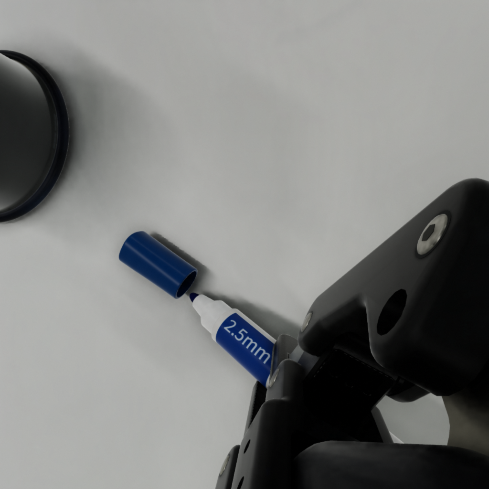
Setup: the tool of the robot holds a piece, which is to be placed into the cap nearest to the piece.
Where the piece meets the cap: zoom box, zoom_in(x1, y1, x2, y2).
zoom_in(140, 240, 240, 340)
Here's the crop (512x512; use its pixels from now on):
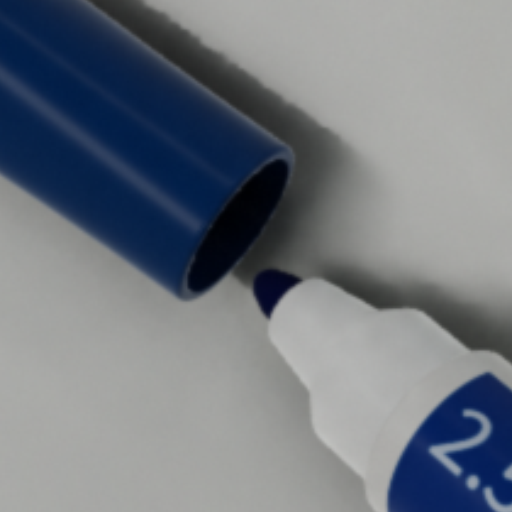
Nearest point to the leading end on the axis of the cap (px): (272, 249)
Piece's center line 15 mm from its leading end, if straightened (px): (396, 374)
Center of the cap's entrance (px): (238, 226)
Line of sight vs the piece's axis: 53°
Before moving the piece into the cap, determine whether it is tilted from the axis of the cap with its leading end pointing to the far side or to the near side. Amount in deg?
Far side, 23°
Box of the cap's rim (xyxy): [188, 159, 287, 291]
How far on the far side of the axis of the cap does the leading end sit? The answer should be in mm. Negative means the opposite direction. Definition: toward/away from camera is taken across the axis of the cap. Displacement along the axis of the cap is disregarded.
1
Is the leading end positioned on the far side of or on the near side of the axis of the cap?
Far side
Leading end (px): (258, 276)
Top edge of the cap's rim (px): (285, 161)
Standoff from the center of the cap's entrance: 4 mm
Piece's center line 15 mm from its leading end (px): (367, 370)
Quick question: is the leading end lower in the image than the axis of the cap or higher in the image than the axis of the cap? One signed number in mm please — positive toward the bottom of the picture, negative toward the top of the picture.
3
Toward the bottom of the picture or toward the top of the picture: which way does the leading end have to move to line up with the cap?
Up
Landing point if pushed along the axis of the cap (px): (225, 252)
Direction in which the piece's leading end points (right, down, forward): [-0.69, -0.44, 0.58]
